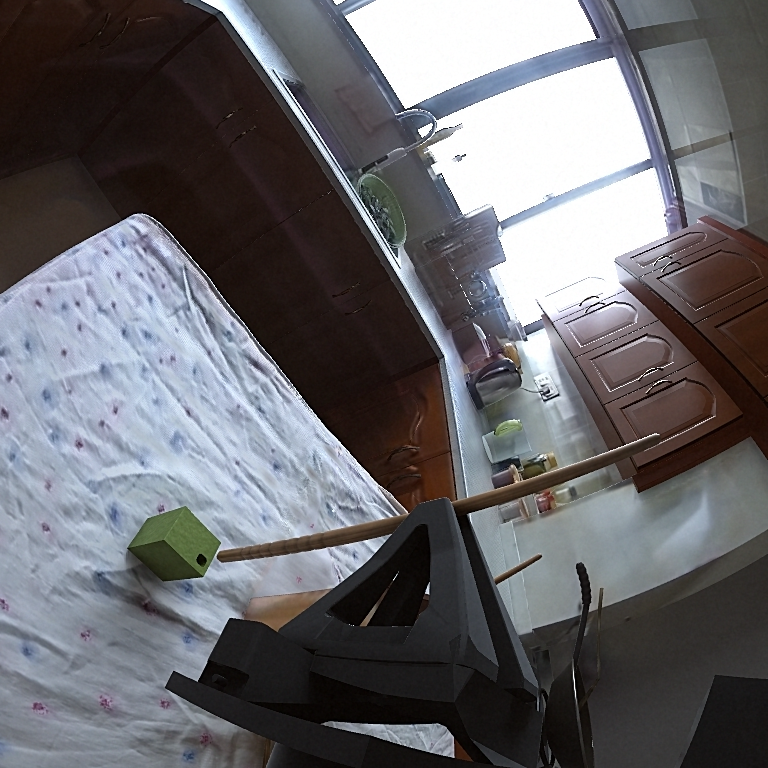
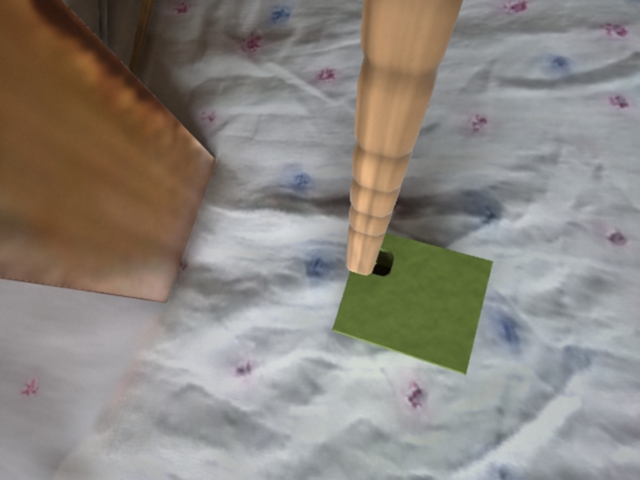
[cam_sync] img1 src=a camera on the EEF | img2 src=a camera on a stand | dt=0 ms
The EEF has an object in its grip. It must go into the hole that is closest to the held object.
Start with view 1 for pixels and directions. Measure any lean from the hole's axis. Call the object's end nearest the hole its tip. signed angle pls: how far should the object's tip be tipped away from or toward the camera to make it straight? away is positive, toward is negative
-9°
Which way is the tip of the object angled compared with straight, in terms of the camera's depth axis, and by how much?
Away from the camera, 9°
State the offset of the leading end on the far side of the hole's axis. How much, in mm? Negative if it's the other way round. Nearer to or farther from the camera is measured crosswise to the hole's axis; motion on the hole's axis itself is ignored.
5.0
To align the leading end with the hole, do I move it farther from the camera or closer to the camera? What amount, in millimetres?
closer, 5.0 mm
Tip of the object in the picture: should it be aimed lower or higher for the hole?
lower
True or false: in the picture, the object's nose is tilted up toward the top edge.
True
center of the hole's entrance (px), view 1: x=201, y=560
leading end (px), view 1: x=221, y=556
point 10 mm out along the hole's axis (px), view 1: x=210, y=558
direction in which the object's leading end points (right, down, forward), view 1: [-0.80, 0.38, 0.46]
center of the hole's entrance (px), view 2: x=379, y=261
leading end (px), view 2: x=361, y=260
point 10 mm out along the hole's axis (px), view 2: x=378, y=254
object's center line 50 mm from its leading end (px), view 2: x=382, y=156
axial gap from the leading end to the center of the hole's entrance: 15.3 mm
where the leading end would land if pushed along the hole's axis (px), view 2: x=364, y=270
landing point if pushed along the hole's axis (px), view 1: x=207, y=559
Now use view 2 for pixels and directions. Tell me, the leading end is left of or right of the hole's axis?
left
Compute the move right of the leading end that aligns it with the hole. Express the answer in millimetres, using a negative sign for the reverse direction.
4.3
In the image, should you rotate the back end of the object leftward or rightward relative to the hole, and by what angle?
Leftward, 7°
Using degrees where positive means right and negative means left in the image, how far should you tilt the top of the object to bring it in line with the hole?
-7°
